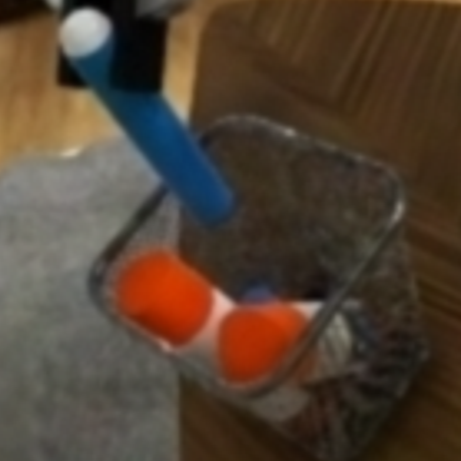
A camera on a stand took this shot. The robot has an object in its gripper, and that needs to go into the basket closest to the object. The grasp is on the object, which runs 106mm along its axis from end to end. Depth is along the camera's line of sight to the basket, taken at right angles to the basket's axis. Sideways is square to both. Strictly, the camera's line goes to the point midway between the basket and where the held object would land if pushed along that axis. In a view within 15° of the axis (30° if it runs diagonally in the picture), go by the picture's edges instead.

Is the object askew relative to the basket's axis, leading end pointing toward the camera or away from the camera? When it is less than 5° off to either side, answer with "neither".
neither
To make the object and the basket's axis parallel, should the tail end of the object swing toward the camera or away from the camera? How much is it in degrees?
0°
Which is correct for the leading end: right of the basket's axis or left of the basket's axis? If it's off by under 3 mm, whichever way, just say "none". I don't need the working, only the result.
none
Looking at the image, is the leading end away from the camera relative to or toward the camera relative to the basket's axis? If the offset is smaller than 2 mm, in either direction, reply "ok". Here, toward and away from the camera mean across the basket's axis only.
away
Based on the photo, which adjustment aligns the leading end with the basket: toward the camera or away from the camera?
toward
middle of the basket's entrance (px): (235, 240)
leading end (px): (212, 207)
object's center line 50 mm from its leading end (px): (153, 126)
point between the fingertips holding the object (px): (109, 89)
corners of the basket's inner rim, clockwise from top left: (223, 112), (408, 186), (251, 400), (80, 288)
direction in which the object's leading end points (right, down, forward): [0.48, 0.61, 0.63]
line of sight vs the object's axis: 43°
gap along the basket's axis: 2.7 mm
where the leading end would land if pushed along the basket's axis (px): (215, 211)
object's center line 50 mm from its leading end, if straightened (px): (154, 126)
